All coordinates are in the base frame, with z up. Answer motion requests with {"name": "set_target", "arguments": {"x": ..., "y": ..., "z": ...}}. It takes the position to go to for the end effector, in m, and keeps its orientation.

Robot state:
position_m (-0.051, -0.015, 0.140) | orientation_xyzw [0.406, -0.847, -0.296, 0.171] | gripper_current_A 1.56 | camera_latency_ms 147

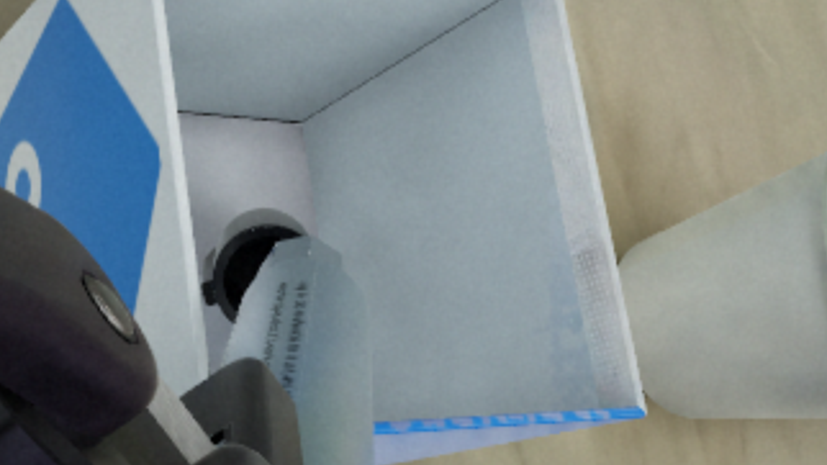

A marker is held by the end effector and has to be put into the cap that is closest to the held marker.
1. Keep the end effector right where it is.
{"name": "set_target", "arguments": {"x": -0.051, "y": -0.015, "z": 0.140}}
